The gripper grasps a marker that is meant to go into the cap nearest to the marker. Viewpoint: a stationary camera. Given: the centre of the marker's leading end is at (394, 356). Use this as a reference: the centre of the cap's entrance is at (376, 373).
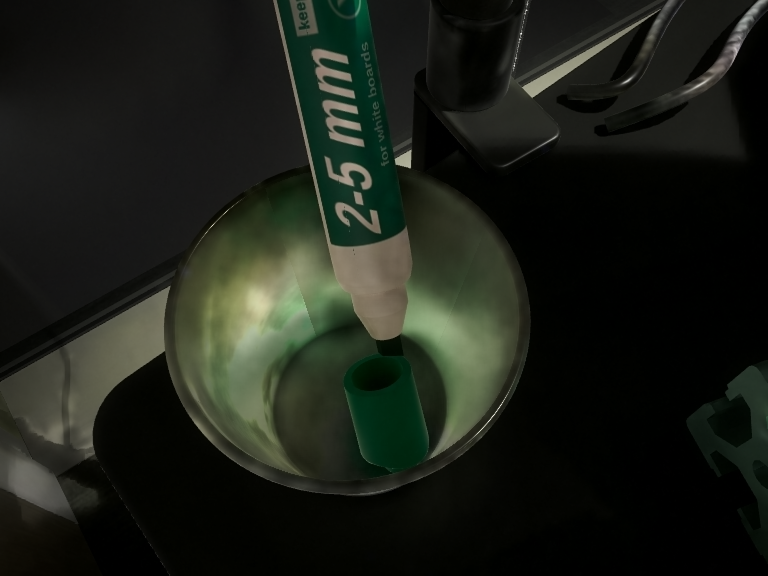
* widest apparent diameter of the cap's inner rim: 53 px
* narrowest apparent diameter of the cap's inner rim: 31 px
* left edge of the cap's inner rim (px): (351, 380)
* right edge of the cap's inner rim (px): (402, 366)
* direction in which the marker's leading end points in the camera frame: [0.18, 0.90, 0.40]
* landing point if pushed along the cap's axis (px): (399, 376)
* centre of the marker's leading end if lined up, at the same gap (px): (371, 354)
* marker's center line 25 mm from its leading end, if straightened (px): (368, 261)
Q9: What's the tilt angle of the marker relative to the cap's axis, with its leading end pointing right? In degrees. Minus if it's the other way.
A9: -3
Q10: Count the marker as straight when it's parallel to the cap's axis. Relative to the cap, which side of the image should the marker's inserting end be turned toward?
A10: Right
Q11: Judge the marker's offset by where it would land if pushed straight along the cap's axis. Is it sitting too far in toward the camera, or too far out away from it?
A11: Too far in toward the camera
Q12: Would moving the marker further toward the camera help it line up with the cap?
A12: No
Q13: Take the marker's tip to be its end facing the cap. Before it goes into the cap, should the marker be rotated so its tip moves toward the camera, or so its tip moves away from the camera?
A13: It should be rotated so its tip moves away from the camera.
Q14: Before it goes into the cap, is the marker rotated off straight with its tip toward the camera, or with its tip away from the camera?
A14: It's rotated with its tip toward the camera.
